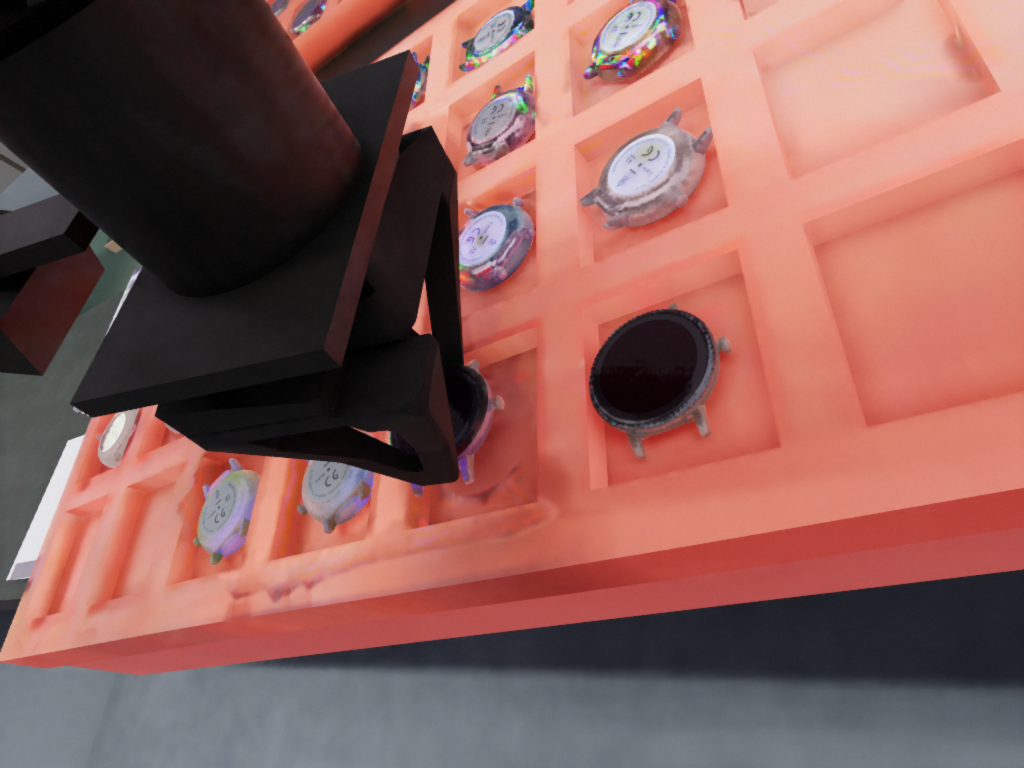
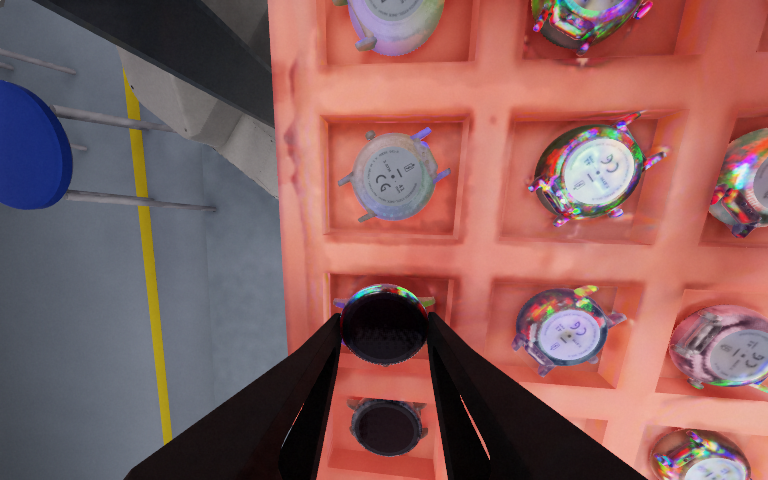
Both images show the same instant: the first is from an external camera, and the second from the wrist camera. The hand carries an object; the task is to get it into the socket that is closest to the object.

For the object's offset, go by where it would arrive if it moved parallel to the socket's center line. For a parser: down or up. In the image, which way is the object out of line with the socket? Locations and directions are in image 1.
down
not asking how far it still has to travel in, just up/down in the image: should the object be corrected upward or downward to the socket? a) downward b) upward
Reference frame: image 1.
b
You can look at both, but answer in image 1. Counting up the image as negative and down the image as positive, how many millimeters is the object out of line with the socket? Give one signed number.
+4.4 mm
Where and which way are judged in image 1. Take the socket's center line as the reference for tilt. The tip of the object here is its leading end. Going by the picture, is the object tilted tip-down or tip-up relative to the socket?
tip-down
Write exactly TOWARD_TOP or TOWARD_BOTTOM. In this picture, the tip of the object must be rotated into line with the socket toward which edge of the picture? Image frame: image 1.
TOWARD_TOP
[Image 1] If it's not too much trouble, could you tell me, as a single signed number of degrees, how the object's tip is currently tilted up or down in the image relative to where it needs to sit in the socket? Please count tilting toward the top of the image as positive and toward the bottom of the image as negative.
-5°
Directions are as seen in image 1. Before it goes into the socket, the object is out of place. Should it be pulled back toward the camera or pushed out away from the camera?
Pulled back
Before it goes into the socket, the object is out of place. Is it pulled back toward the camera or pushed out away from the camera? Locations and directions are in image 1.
Pushed out
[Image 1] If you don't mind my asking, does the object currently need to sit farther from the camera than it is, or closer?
closer
